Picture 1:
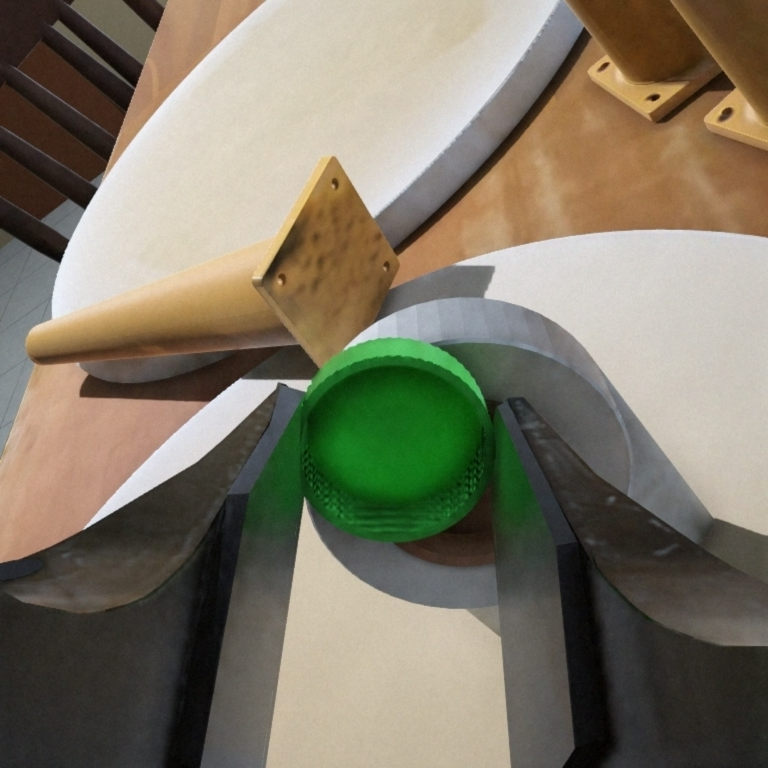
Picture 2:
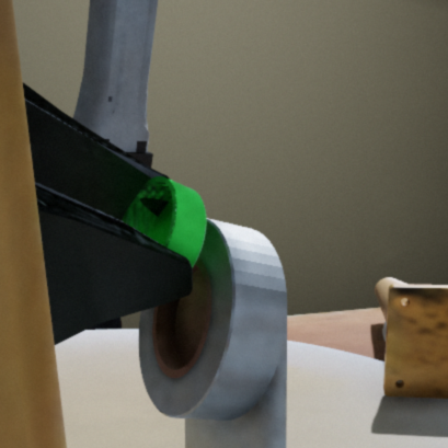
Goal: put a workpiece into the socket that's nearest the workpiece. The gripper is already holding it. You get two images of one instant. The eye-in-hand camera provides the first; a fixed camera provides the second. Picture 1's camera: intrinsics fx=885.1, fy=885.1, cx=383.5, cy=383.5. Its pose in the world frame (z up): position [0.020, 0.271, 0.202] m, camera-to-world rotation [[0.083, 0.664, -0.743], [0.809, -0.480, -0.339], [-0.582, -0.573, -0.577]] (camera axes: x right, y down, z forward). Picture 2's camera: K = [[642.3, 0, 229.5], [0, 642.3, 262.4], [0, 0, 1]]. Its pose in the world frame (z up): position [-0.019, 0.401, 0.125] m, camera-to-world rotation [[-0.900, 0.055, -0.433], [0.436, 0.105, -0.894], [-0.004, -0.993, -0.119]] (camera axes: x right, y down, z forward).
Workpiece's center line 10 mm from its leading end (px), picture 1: [393, 448]
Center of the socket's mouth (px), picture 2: [179, 315]
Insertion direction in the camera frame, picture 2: [0.85, 0.17, 0.51]
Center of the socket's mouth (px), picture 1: [467, 487]
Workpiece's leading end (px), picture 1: [392, 423]
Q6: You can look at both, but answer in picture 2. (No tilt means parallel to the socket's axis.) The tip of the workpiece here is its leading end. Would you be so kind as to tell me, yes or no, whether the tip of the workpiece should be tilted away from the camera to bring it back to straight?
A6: No
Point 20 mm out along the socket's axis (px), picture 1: [477, 556]
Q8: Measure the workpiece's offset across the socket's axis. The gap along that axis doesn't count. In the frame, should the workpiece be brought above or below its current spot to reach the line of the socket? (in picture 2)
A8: Below
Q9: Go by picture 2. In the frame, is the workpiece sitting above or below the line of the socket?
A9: Above
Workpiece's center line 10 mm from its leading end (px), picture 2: [149, 230]
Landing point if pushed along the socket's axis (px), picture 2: [192, 243]
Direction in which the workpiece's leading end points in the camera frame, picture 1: [0.00, -0.36, 0.93]
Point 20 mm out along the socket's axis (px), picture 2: [119, 306]
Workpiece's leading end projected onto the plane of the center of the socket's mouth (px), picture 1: [392, 407]
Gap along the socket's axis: 5.4 mm
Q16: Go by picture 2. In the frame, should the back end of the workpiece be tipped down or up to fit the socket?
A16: down
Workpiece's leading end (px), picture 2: [176, 240]
